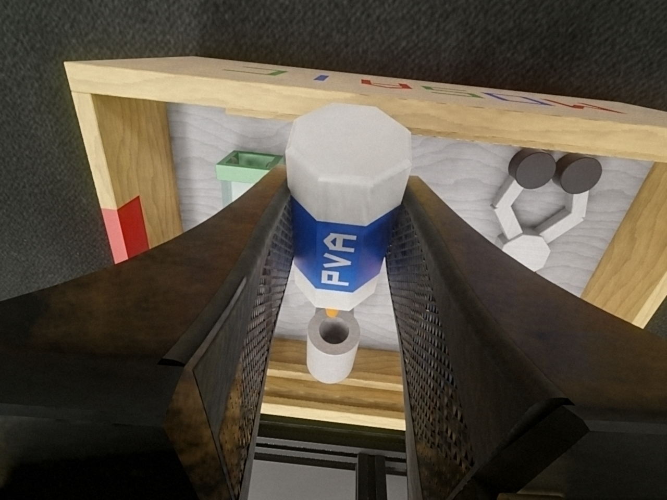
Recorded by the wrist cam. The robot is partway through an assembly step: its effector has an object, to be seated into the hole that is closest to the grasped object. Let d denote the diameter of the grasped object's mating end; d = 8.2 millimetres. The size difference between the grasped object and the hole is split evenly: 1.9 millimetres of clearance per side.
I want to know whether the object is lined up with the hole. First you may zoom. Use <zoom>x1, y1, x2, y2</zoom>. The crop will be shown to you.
<zoom>270, 260, 380, 370</zoom>
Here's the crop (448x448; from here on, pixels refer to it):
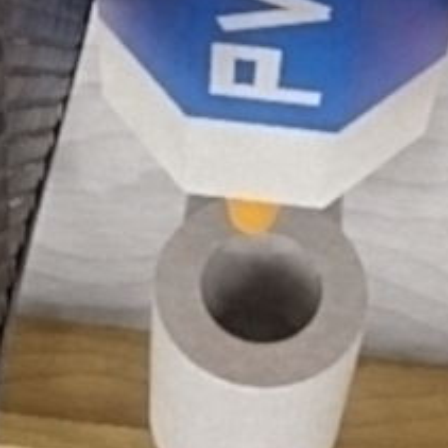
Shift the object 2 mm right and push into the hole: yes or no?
No. Tilt the object's rear end 5° to the far side, pivoting on its leading end. Then make that move, and slide it straight in.
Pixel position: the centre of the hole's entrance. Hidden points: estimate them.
(261,286)
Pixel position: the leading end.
(252,213)
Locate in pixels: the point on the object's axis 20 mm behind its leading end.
(264,104)
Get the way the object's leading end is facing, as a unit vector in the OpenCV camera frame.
[-0.05, 0.58, 0.81]
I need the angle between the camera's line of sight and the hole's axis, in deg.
28
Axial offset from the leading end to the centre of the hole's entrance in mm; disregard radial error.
12 mm
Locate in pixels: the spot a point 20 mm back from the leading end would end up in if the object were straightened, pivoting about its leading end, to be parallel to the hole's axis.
(267,87)
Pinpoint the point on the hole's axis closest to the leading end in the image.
(270,225)
